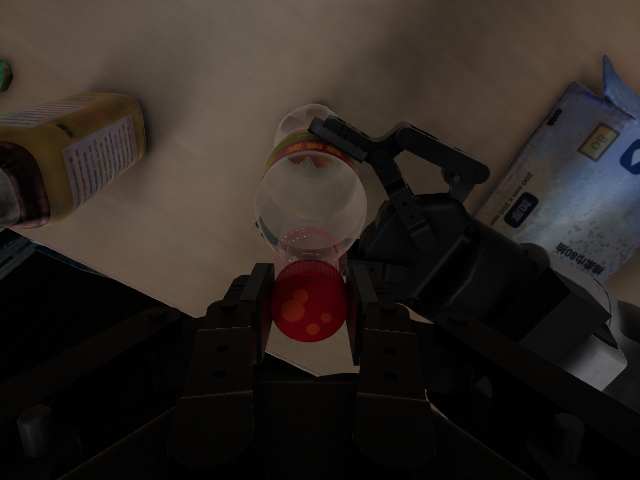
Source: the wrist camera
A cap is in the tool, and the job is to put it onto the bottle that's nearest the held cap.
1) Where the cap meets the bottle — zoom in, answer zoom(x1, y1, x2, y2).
zoom(250, 220, 380, 350)
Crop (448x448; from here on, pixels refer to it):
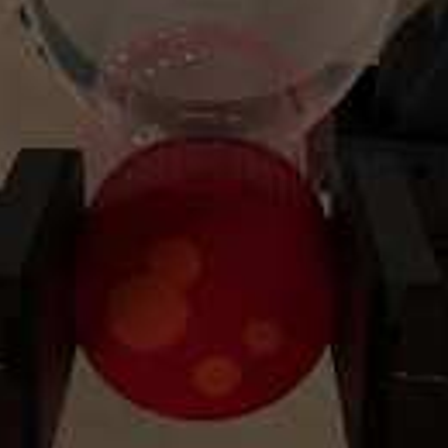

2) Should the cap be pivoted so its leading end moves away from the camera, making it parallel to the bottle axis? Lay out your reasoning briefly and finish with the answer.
Leading end at (205, 248)
10 mm back along its center line: (205, 285)
If it were straight, that would be at (206, 301)
The difference has a component of 15.2 px towards the camera
At about 7.29 px/mm, that's 15.2 / 7.29 = 2.1 mm
Its tail end leans asin(2.1 / 10) = 12° that way, so its leading end points away from the camera
Answer: no

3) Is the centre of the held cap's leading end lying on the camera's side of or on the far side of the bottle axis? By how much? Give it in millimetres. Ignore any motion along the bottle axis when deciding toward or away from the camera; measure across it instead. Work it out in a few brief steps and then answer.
Leading end at (205, 248), bottle at (206, 201)
Gap along the axis ≈ 6.6 mm
Pushed straight on, it lands at (205, 217)
Its miss has a component of 15.7 px away from the camera
Scale that way ≈ 6.9 px/mm
Offset = 15.7 / 6.9 = 2.3 mm
Answer: 2.3 mm to the far side

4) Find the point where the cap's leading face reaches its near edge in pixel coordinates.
(204, 130)

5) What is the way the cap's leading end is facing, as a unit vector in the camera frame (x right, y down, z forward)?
[-0.02, -0.28, 0.96]

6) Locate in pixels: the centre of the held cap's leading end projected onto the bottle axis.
(206, 232)
